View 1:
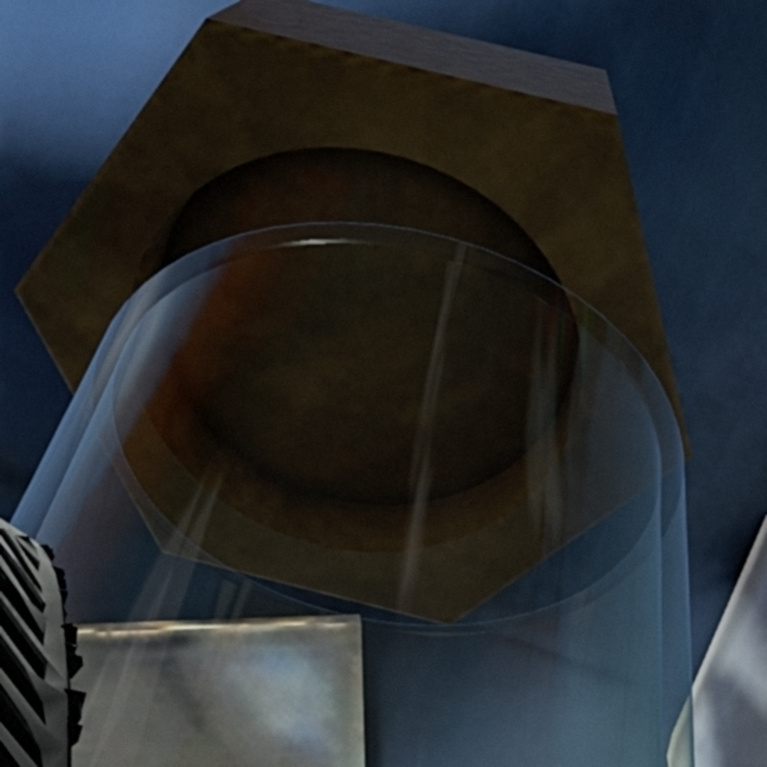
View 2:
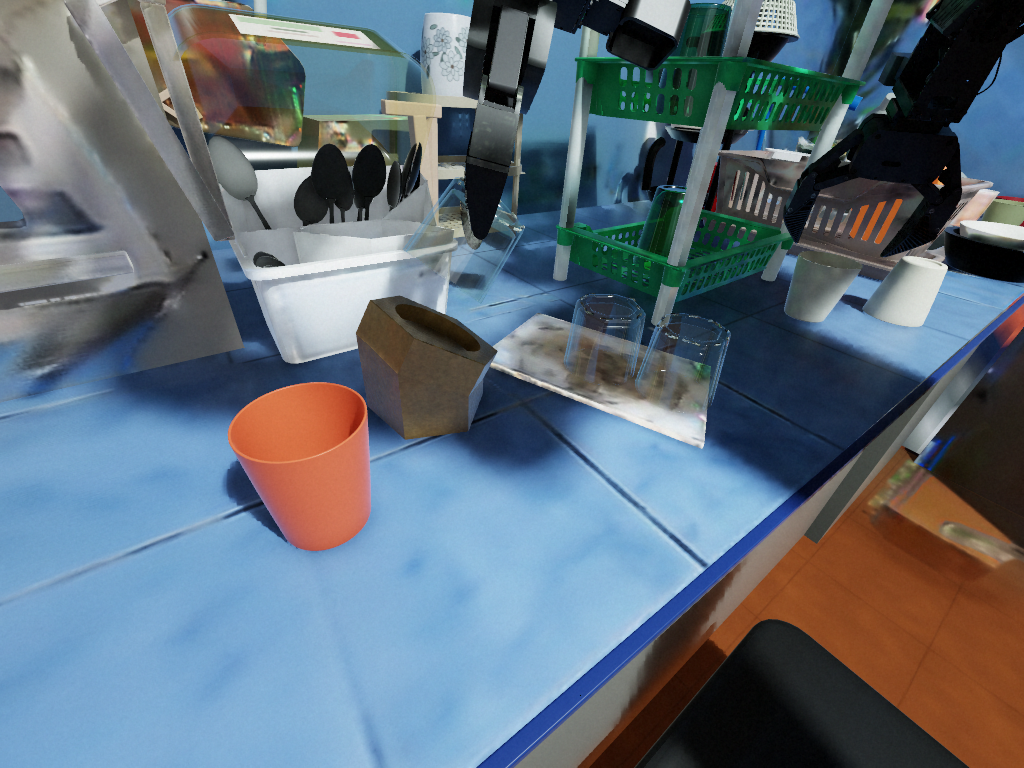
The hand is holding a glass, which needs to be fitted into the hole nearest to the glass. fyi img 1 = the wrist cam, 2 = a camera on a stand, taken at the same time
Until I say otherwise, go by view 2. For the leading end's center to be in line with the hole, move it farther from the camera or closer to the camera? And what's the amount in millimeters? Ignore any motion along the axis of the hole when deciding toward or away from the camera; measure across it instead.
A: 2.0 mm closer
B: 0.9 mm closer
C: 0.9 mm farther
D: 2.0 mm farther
D
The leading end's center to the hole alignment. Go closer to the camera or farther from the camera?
Farther
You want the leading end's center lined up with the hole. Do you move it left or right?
Right
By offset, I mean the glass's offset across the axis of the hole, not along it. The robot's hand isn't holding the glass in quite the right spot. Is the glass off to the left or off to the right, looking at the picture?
It's off to the left.
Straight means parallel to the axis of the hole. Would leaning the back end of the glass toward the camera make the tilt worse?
No
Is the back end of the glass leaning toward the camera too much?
No
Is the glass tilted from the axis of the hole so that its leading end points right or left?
Left
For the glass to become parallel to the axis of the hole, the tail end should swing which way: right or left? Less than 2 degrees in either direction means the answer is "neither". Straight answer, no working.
Left
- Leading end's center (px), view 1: [377, 469]
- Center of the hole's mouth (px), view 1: [347, 374]
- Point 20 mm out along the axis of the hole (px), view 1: [323, 439]
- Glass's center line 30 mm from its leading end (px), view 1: [327, 685]
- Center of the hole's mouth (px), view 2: [439, 327]
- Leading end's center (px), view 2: [443, 277]
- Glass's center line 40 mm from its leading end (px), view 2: [470, 235]
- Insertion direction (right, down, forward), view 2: [-0.48, 0.83, 0.29]
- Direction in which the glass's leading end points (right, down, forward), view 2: [-0.57, 0.82, 0.09]
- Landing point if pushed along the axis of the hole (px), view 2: [422, 319]
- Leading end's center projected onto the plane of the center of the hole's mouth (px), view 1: [415, 329]
